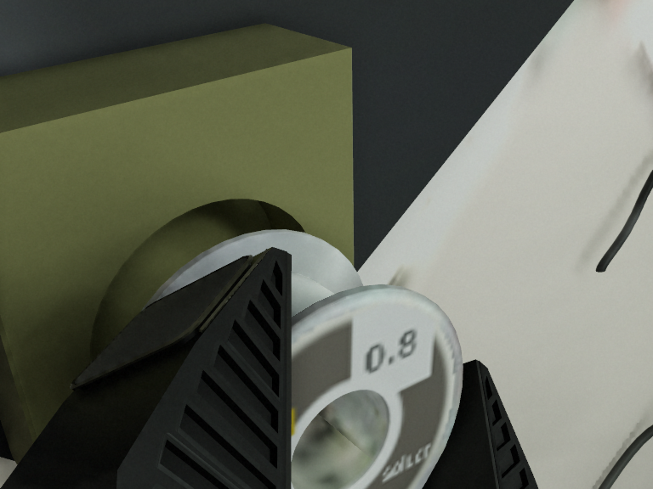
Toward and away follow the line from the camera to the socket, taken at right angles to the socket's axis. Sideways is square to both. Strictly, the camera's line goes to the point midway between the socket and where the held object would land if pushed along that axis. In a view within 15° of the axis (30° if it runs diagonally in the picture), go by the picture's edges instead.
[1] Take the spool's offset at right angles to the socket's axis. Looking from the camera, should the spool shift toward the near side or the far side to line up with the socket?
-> Far side

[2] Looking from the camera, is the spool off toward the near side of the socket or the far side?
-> Near side

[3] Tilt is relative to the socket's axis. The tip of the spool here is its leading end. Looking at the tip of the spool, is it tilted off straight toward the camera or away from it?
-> Away

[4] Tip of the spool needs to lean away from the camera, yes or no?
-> No
